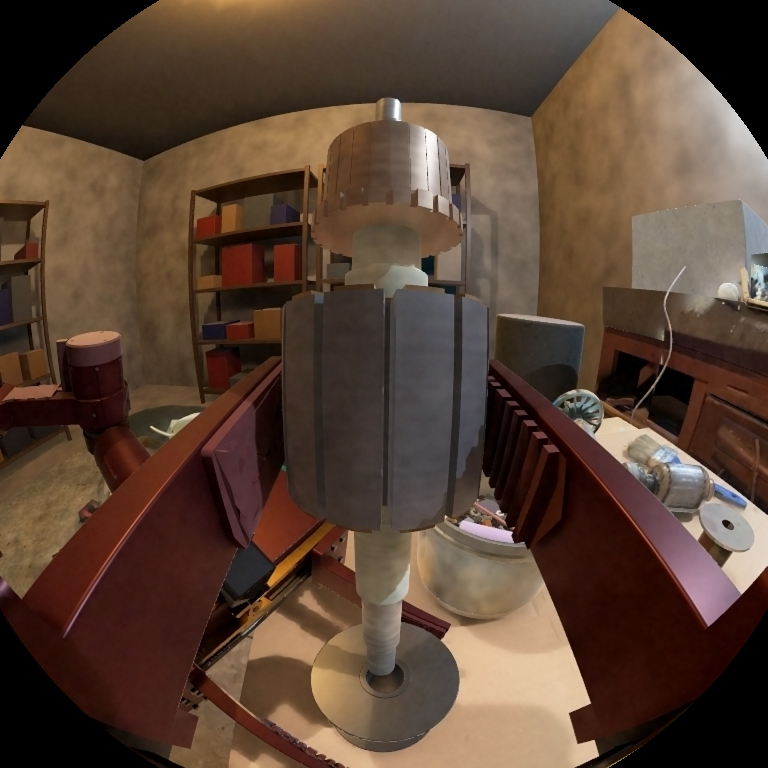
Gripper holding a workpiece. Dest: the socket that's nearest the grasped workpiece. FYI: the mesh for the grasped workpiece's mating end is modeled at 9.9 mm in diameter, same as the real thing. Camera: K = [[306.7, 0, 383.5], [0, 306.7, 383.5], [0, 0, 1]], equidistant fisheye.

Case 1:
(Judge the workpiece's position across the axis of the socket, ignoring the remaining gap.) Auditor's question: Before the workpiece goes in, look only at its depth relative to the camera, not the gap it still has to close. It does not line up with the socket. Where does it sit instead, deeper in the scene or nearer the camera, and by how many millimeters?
Deeper in the scene, 3 mm
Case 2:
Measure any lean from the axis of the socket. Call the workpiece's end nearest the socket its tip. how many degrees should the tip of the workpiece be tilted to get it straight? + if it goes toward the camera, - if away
-12°
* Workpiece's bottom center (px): [381, 666]
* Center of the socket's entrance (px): [385, 676]
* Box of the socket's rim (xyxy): [366, 661, 404, 692]
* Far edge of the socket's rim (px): [385, 661]
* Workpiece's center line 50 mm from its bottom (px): [382, 575]
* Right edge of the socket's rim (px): [404, 676]
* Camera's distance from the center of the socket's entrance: 13.1 cm
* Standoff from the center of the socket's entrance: 3 mm
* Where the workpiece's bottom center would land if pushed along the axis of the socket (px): [380, 668]
